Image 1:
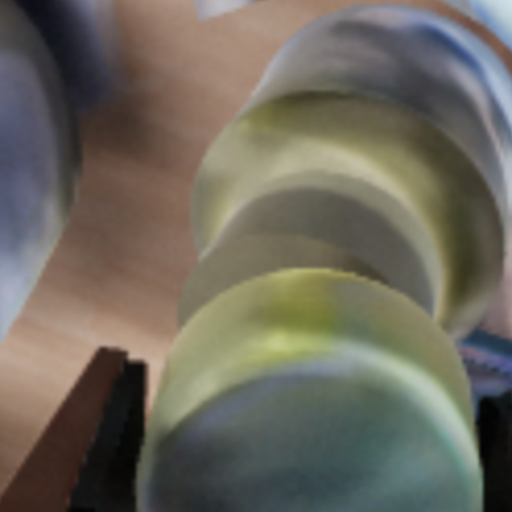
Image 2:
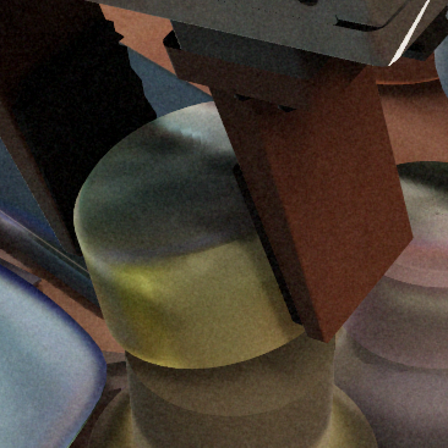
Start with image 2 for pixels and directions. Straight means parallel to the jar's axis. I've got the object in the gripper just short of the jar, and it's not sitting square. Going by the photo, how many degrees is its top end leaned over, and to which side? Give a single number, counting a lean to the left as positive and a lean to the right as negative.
14°
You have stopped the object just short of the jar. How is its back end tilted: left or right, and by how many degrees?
Left, 14°
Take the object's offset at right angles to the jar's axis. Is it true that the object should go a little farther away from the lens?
No
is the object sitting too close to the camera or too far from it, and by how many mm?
too far from the camera, 8.5 mm
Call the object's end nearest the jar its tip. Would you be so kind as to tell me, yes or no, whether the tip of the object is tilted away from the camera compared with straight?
No
